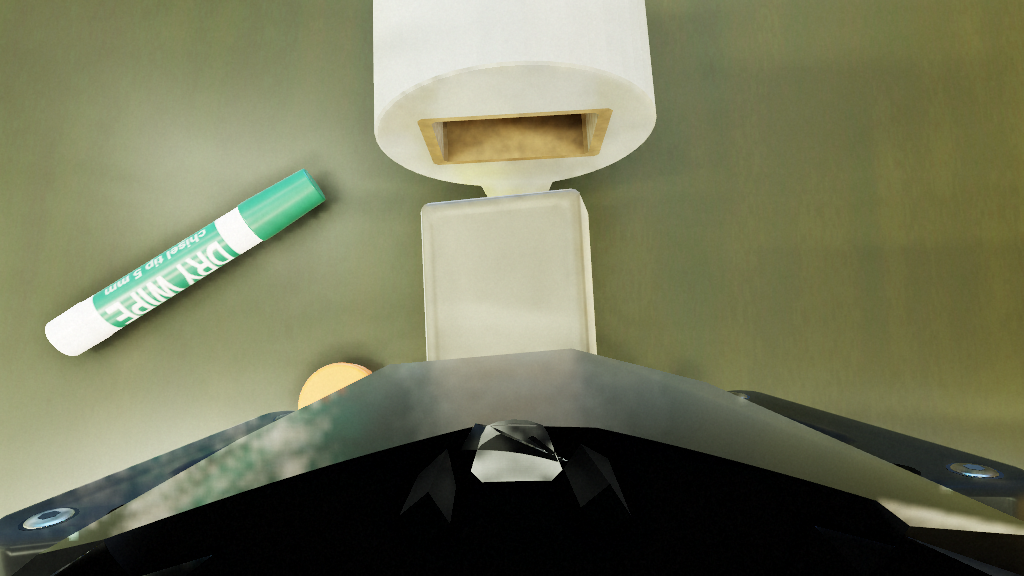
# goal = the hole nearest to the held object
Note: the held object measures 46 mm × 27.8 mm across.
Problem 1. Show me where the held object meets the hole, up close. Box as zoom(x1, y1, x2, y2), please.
zoom(310, 60, 690, 440)
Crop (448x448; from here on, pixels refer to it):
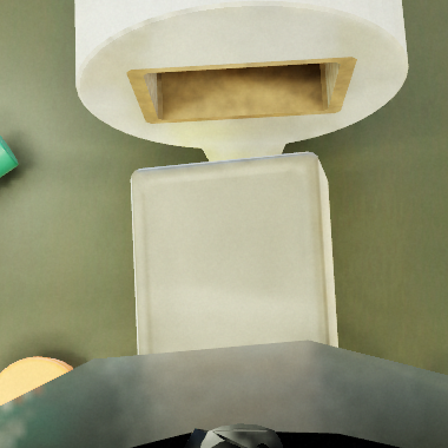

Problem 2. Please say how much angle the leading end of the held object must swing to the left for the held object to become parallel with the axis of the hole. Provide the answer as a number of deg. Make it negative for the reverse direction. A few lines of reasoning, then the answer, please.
Leading end at [233, 171]
30 mm back along its center line: [239, 288]
If it were straight, that would be at [239, 287]
The difference has a component of 0.2 px to the left
At about 3.99 px/mm, that's 0.2 / 3.99 = 0.1 mm
Its tail end leans asin(0.1 / 30) = 0° that way
Final answer: 0

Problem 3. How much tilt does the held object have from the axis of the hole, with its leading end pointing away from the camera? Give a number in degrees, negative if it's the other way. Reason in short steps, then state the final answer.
Leading end at [233, 171]
30 mm back along its center line: [239, 288]
If it were straight, that would be at [239, 287]
The difference has a component of 1.7 px further from the camera
At about 0.58 px/mm, that's 1.7 / 0.58 = 2.9 mm
Its tail end leans asin(2.9 / 30) = 6° that way, so its leading end points nearer to the camera
Final answer: -6

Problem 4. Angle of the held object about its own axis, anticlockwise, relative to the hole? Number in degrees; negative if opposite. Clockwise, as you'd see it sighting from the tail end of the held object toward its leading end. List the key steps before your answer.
Across its leading end, its midline runs from [148, 179] to [322, 162]
Matched to the hole, that would run from [144, 176] to [321, 166]
So it's rolled about 11° anticlockwise
Final answer: 11

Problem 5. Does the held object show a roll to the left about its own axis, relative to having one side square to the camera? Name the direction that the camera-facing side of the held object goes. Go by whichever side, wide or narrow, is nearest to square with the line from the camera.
yes

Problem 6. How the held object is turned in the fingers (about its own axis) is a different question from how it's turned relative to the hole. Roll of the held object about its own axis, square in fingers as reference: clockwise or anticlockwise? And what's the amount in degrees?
12° anticlockwise

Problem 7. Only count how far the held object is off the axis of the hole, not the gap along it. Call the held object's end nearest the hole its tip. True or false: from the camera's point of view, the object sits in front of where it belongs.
False

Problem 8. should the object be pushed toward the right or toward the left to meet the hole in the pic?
toward the right

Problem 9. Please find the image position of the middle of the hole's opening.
[242, 93]

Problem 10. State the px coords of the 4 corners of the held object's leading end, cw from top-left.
[129, 168], [316, 149], [326, 173], [165, 188]

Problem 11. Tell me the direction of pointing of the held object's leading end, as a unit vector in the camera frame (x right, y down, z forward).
[-0.05, -1.00, 0.07]

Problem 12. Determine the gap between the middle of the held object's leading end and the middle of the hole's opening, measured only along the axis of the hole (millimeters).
19.8

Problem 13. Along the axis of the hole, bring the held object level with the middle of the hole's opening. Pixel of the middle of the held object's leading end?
[229, 98]
